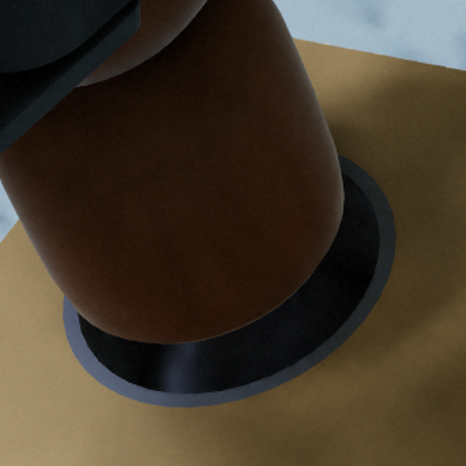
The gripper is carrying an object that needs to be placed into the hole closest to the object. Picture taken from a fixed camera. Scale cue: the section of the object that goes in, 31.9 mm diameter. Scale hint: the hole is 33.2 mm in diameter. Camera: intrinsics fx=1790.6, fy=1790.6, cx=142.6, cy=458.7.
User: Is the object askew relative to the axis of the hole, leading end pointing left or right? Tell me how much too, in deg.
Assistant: 0°
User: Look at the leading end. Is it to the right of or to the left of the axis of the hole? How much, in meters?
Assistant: left, 0.001 m
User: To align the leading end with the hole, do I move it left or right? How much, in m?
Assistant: right, 0.001 m
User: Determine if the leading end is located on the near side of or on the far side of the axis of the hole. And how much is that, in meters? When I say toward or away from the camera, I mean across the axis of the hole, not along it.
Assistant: far side, 0.002 m
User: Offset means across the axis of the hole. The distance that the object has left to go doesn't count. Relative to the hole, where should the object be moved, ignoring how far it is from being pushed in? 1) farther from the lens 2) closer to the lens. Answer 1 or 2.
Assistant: 2
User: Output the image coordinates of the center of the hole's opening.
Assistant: (225, 268)
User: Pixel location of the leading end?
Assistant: (205, 239)
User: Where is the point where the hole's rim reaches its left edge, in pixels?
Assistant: (82, 334)
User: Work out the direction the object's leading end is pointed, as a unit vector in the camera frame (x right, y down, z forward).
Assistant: [0.34, 0.58, 0.74]
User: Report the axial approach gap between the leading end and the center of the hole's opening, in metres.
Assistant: 0.003 m
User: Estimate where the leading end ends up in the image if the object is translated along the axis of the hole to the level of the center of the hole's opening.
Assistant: (214, 260)
